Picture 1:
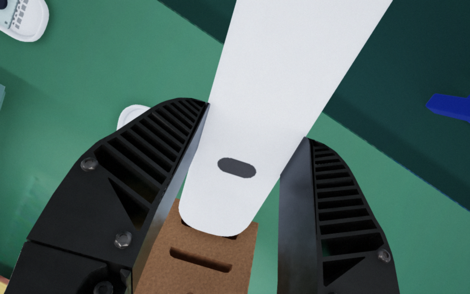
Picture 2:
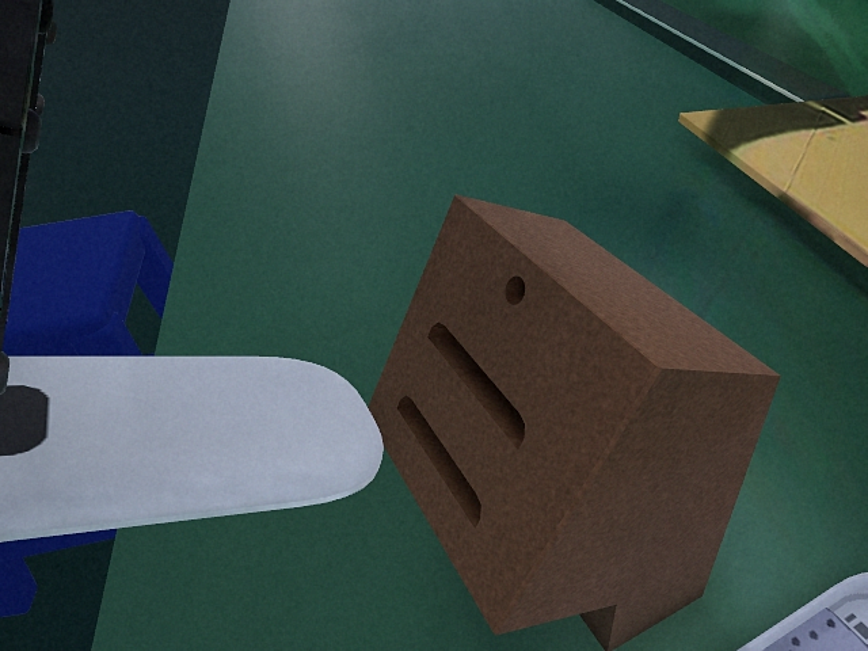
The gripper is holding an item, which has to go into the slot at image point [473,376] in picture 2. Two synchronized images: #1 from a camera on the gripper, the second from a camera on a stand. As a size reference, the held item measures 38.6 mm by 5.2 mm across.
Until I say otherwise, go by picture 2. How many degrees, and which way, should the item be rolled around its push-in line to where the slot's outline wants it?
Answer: 2.0° clockwise.
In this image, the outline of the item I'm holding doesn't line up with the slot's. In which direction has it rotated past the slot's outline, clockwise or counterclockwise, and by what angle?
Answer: Counterclockwise, 2.0°.
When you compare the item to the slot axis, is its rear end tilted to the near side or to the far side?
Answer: Far side
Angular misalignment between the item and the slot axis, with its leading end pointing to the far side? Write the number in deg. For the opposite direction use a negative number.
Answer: -5.4
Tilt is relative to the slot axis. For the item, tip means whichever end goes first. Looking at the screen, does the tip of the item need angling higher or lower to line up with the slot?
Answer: Lower
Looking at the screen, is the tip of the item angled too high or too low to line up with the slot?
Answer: Too high
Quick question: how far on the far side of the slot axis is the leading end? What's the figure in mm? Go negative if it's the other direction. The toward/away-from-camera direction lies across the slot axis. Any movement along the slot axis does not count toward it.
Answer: 4
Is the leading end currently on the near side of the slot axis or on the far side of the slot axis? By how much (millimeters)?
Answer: 4 mm to the far side
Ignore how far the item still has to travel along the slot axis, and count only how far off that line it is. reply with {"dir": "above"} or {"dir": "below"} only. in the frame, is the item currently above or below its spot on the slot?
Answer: {"dir": "below"}
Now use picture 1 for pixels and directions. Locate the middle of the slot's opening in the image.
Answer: (200, 260)
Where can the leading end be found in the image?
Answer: (207, 230)
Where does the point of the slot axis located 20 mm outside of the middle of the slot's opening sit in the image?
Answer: (205, 247)
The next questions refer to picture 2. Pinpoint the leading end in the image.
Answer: (371, 415)
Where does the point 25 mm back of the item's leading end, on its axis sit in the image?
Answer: (241, 422)
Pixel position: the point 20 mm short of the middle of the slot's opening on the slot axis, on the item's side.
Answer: (392, 373)
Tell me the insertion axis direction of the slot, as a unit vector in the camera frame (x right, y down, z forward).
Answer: [0.82, 0.08, 0.57]
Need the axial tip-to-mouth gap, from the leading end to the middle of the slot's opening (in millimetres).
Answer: 22
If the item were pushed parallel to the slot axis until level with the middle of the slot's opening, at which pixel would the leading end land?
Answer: (461, 415)
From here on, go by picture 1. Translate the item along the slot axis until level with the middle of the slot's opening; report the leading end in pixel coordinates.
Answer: (201, 245)
